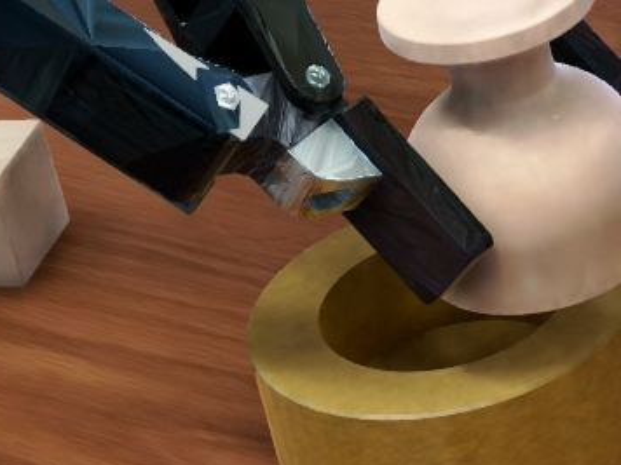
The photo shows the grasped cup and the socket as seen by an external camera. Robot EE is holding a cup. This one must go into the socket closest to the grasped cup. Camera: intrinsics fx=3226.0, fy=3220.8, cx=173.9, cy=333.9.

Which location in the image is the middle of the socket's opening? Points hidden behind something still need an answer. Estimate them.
(441, 298)
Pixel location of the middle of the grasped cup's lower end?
(542, 249)
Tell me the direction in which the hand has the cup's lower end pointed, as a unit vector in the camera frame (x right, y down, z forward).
[0.25, 0.82, 0.51]
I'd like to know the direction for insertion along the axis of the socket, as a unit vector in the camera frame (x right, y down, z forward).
[0.23, 0.82, 0.53]
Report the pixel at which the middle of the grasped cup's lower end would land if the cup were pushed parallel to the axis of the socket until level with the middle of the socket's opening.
(557, 322)
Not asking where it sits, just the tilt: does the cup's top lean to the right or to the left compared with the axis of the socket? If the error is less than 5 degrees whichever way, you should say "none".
none
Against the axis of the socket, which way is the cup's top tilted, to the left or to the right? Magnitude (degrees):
Left, 0.7 degrees
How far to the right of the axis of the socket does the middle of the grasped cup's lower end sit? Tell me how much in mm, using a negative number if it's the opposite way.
+21
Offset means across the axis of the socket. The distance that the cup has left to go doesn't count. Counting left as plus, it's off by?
-21 mm
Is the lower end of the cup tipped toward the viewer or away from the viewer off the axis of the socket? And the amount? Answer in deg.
Toward, 1.2 degrees
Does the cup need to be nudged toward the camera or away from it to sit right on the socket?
Away from it
